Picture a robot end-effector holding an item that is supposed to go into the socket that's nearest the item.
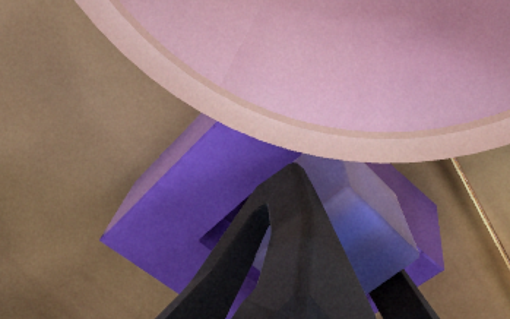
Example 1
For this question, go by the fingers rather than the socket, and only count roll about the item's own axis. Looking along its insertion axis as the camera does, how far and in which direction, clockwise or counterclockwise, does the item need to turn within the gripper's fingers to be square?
It needs to turn 2° counterclockwise in the fingers.
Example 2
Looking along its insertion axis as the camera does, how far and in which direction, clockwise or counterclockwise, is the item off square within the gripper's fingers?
It's 2° clockwise off square in the fingers.
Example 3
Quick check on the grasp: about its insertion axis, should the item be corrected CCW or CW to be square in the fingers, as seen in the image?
CCW
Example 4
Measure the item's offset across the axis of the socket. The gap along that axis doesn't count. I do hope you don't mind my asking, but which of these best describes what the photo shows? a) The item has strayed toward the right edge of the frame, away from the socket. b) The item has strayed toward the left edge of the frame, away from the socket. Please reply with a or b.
a
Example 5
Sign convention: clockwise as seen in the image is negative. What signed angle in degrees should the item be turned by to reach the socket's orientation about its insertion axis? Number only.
6
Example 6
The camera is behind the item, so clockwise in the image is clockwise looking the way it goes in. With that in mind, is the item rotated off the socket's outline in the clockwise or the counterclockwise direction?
It's rotated off in the clockwise direction.
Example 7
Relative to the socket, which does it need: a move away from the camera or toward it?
away
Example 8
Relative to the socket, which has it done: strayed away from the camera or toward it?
toward
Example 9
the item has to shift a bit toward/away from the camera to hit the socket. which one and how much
away, 25 mm
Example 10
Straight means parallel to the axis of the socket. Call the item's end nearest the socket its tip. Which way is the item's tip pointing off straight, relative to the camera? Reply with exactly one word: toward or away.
away
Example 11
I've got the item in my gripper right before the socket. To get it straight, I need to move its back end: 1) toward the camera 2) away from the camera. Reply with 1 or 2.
2
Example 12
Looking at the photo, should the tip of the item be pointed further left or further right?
It should be pointed further right.
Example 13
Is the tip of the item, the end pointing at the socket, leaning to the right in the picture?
No
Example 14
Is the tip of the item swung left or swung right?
It's swung left.
